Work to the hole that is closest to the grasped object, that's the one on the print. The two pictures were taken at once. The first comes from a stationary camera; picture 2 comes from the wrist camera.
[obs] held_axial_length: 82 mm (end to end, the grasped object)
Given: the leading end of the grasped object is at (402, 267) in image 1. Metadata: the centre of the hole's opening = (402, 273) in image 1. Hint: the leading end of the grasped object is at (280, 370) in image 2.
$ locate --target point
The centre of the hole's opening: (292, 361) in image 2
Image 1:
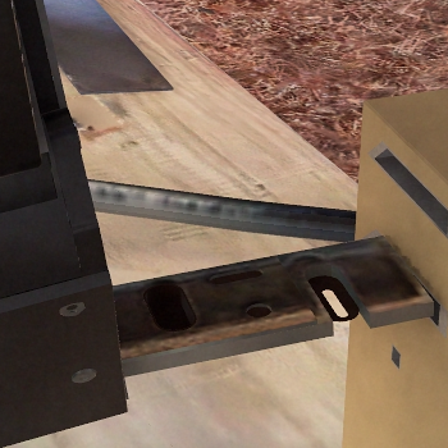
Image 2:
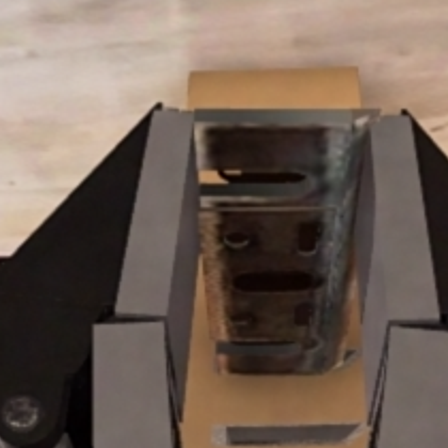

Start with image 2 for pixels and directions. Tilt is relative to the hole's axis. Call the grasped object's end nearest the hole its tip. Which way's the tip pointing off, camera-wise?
Toward the camera.
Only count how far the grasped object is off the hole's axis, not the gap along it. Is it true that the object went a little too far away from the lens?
No
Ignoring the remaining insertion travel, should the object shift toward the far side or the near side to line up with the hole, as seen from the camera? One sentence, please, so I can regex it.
It should shift toward the far side.
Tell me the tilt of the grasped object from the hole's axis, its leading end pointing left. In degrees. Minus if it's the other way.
3
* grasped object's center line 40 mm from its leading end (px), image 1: (173, 312)
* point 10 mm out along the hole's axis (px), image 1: (348, 282)
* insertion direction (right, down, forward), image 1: [0.96, -0.15, 0.25]
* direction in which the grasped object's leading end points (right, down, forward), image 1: [0.97, -0.17, 0.18]
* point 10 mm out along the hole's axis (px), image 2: (290, 342)
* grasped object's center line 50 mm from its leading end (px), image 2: (285, 241)
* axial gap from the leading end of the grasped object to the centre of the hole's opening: 1.3 mm
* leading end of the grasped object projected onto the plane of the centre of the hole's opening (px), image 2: (280, 373)
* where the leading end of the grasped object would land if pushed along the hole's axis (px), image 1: (409, 266)
